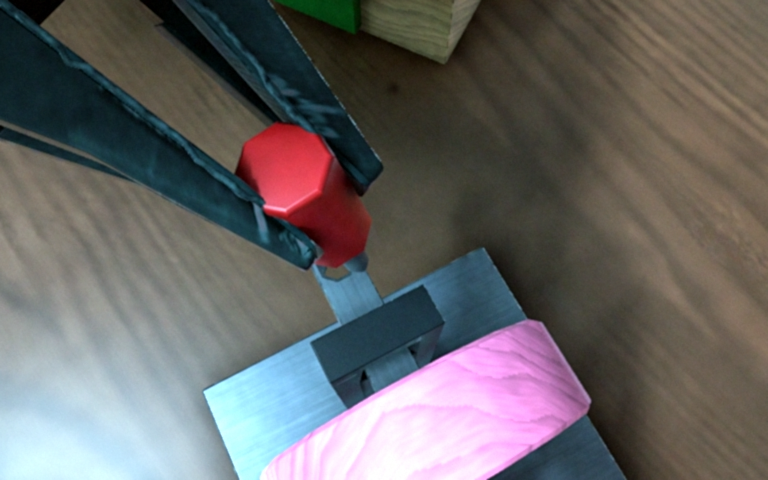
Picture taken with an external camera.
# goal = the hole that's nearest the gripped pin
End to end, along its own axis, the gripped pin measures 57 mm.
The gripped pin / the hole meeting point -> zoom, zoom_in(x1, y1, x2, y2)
zoom_in(260, 200, 420, 360)
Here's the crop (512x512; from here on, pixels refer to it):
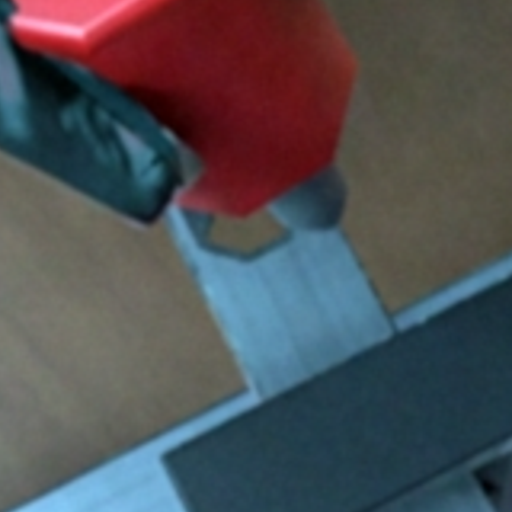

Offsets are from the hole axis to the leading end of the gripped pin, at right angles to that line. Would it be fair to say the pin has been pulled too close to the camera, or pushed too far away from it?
pulled

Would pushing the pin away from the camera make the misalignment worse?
No

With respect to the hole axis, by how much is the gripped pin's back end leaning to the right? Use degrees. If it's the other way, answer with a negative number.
-10

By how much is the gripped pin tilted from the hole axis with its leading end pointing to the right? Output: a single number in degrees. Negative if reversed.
10

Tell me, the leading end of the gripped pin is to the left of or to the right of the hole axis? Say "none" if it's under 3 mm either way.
right

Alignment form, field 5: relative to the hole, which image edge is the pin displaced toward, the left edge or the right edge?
Right edge
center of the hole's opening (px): (243, 201)
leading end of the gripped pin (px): (326, 215)
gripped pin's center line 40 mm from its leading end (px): (170, 19)
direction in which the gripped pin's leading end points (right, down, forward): [0.18, 0.31, 0.93]
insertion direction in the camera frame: [0.01, 0.34, 0.94]
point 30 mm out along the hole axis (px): (204, 47)
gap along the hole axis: 2.3 mm
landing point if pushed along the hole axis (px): (327, 225)
